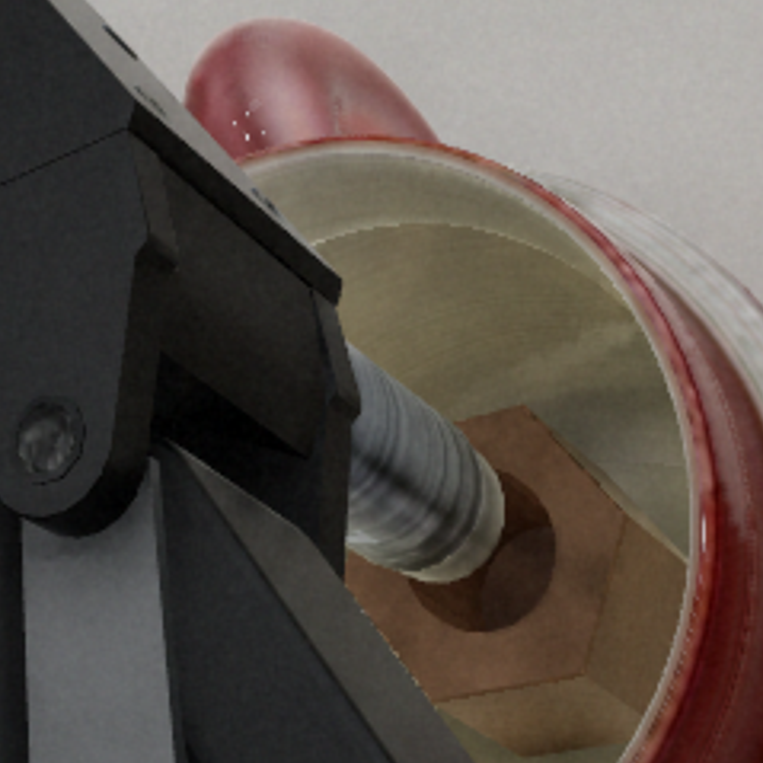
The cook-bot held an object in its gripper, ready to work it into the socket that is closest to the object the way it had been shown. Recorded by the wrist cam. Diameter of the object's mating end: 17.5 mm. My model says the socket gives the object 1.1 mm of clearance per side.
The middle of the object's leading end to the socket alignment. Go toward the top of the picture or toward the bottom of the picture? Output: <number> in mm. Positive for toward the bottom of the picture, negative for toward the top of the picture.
-4.8
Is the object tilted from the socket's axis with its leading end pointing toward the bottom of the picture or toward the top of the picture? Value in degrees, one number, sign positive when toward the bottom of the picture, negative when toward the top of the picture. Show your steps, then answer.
Leading end at (442, 513)
10 mm back along its center line: (403, 486)
If it were straight, that would be at (401, 483)
The difference has a component of 3.0 px toward the bottom of the picture
At about 9.06 px/mm, that's 3.0 / 9.06 = 0.3 mm
Its rear end leans asin(0.3 / 10) = 2° that way, so its leading end points toward the top of the picture
So: -2
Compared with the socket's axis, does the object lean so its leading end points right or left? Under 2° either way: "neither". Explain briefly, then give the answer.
Leading end at (442, 513)
10 mm back along its center line: (403, 486)
If it were straight, that would be at (401, 483)
The difference has a component of 1.6 px right
At about 8.63 px/mm, that's 1.6 / 8.63 = 0.2 mm
Its rear end leans asin(0.2 / 10) = 1° that way, so its leading end points left
So: neither
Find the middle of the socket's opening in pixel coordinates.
(477, 547)
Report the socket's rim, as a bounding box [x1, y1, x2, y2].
[402, 467, 555, 632]
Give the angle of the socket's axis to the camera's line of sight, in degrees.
29°
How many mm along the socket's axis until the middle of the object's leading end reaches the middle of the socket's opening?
22.9 mm
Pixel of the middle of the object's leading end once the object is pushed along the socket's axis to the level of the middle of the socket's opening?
(529, 576)
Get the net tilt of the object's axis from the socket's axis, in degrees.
2°
